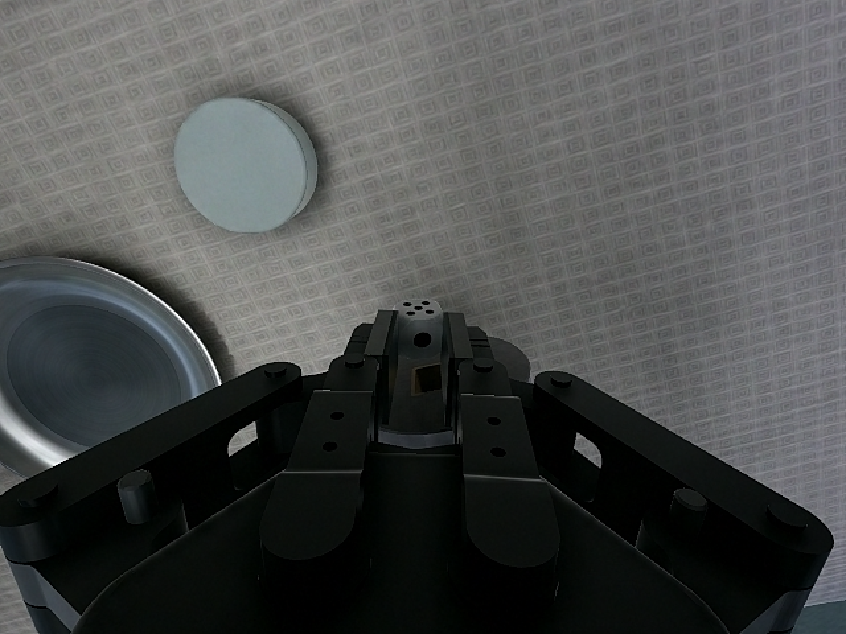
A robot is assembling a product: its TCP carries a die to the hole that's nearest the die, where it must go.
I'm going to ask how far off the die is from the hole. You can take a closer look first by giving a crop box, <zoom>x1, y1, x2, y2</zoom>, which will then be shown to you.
<zoom>350, 280, 490, 420</zoom>
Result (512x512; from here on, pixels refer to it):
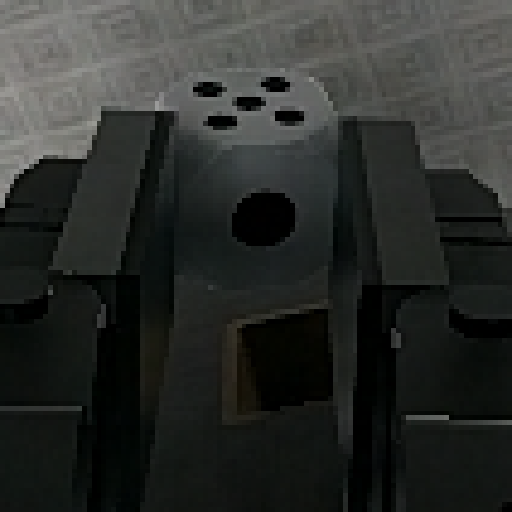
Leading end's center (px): (245, 247)
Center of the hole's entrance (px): (326, 350)
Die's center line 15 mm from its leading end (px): (248, 116)
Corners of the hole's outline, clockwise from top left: (237, 325), (409, 289), (425, 378), (235, 416)
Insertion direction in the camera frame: [0.23, 0.90, 0.37]
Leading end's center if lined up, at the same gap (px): (300, 246)
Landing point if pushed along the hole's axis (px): (272, 350)
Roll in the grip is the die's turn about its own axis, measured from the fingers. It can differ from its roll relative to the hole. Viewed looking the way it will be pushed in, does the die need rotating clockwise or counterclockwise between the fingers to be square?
clockwise
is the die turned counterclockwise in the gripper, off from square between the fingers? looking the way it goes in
yes
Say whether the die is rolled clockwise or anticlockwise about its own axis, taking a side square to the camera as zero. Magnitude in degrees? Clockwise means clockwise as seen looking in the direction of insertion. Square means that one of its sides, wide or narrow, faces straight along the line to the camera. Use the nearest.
Anticlockwise, 11.8°
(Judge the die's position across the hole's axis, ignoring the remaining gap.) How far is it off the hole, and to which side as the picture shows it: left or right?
5.3 mm to the left
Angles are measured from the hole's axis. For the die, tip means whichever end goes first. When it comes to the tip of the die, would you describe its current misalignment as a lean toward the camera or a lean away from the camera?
Away
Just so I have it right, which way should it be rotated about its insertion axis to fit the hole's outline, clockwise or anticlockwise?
Clockwise
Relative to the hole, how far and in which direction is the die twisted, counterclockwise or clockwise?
It's twisted 10.9° counterclockwise.
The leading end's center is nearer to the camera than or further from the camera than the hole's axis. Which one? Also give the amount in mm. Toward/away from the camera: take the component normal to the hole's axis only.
Further, 2.8 mm
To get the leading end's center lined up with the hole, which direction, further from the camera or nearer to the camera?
Nearer
